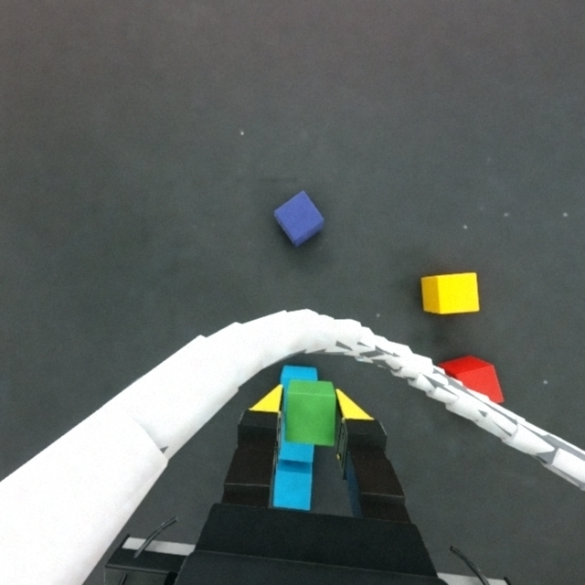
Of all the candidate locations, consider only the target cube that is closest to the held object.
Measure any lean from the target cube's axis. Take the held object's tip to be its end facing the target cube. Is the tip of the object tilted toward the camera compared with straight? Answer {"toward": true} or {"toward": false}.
{"toward": false}

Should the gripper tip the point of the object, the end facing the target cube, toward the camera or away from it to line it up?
Toward the camera

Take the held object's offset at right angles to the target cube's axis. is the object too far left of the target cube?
no

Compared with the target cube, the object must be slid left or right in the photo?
Left

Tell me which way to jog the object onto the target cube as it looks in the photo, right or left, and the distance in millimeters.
Left, 9.2 millimeters

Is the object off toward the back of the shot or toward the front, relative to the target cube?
Toward the front
